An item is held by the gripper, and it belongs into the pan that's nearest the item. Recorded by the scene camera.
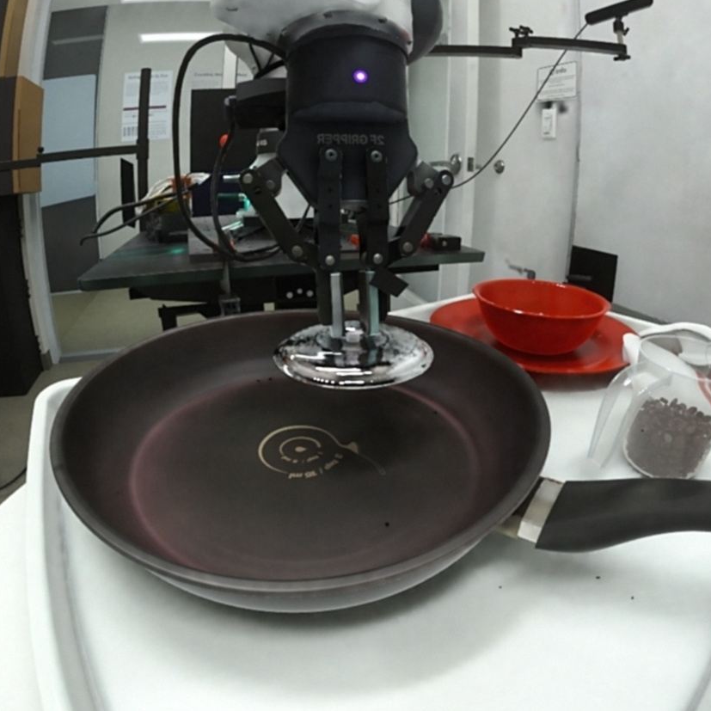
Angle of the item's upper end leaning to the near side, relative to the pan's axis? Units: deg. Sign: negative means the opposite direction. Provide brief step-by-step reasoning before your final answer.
Lower end at x=353, y=353
10 mm back along its center line: x=353, y=337
If it were straight, that would be at x=353, y=337
The difference has a component of 0.1 px to the far side
At about 0.62 px/mm, that's 0.1 / 0.62 = 0.2 mm
Its upper end leans asin(0.2 / 10) = 1° that way, so its lower end points to the near side
So: -1
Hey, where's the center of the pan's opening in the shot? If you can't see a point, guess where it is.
x=295, y=381
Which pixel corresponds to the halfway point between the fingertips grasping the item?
x=352, y=332
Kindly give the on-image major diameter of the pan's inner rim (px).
482 px
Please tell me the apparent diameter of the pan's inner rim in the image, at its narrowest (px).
268 px
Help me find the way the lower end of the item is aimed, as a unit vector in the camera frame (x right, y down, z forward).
[-0.02, 0.97, 0.25]
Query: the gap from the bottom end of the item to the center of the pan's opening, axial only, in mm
20.5 mm
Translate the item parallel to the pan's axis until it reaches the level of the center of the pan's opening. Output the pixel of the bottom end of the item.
x=353, y=383
